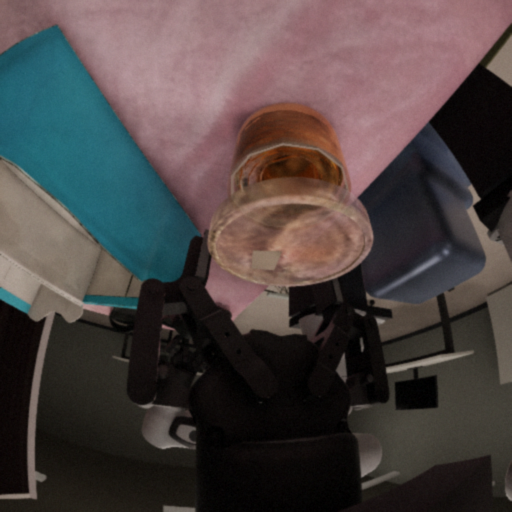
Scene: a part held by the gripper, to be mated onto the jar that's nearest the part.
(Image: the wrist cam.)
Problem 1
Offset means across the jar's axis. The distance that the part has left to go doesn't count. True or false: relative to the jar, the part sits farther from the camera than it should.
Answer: False
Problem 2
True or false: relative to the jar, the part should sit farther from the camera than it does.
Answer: True
